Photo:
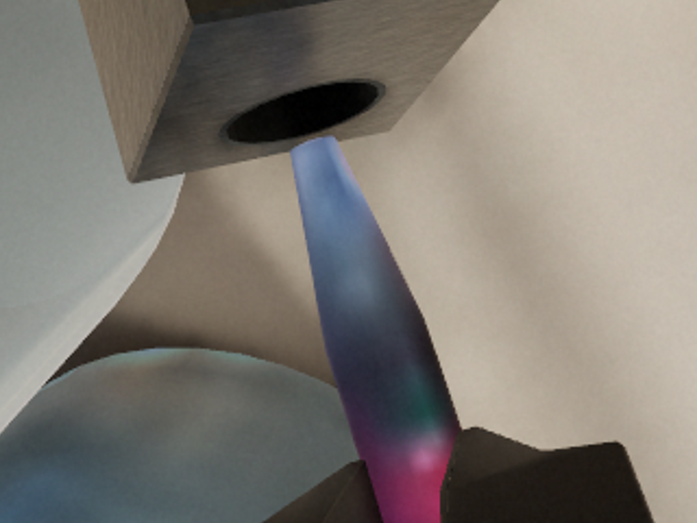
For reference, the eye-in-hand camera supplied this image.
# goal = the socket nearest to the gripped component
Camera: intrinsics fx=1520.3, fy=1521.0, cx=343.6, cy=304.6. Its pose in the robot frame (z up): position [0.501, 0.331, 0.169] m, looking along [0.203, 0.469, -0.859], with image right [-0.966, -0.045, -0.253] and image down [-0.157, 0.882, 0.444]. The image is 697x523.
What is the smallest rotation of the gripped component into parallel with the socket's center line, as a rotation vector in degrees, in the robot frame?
[3, 2, 0]
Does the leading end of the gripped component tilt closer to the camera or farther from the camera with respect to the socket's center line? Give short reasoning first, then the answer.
If it were straight, the gripped component would be seen about 75° from end-on
It's seen about 79° from end-on
Its tail end leans 79 - 75 = 4° farther from the camera, so its leading end points closer to the camera
Answer: Closer
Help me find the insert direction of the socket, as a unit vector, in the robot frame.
[0.45, -0.76, -0.48]
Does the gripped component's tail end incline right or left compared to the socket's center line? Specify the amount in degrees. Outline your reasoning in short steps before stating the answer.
Leading end at (312, 144)
30 mm back along its center line: (415, 459)
If it were straight, that would be at (405, 462)
The difference has a component of 10.9 px right
At about 11.27 px/mm, that's 10.9 / 11.27 = 1.0 mm
Its tail end leans asin(1.0 / 30) = 2° that way, so its leading end points left
Answer: Right, 2°
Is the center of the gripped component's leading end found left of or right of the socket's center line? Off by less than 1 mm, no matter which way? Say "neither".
neither
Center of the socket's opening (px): (302, 113)
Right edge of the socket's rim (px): (379, 91)
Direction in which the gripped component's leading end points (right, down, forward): [-0.31, -0.95, 0.09]
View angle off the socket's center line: 74°
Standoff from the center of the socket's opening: 3.2 mm
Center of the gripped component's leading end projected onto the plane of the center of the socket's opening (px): (303, 112)
